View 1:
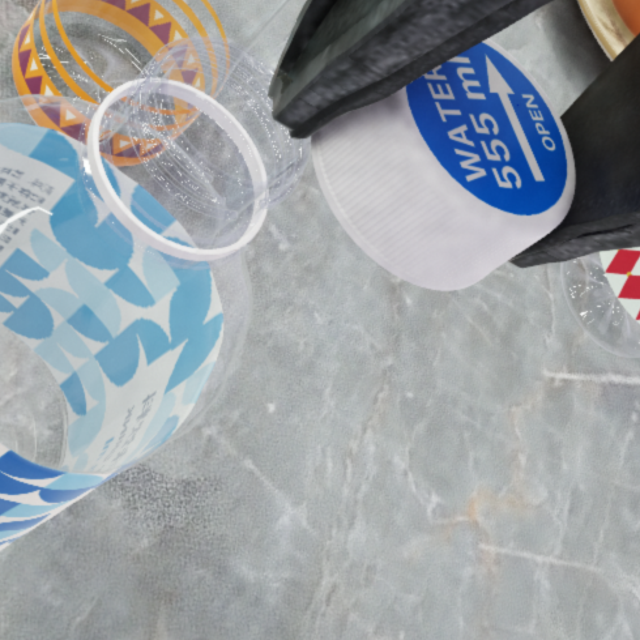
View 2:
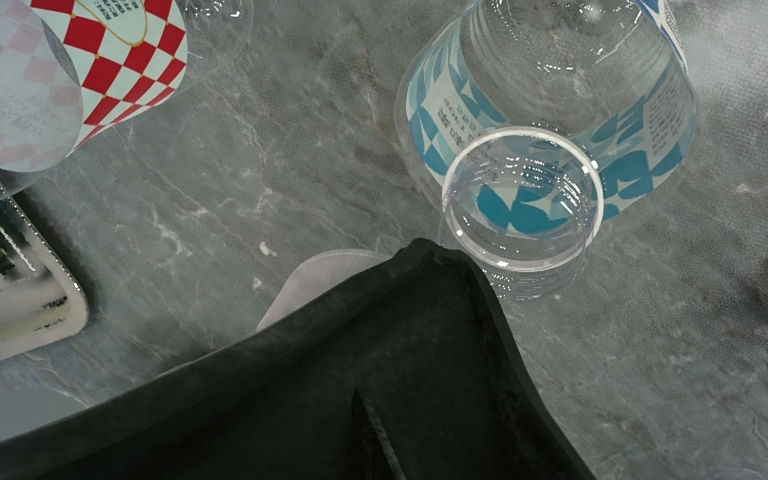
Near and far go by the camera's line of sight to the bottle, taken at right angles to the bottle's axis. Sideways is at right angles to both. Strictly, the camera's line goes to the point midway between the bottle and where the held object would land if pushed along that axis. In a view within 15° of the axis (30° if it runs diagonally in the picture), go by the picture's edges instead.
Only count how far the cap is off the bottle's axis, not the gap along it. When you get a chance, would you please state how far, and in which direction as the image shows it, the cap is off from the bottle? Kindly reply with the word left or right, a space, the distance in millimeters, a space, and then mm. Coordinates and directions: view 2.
left 16.6 mm
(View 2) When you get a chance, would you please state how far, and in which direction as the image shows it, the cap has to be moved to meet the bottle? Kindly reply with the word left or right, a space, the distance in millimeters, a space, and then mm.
right 16.6 mm
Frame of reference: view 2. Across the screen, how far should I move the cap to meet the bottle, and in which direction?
16.6 mm to the right
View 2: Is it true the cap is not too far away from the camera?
No
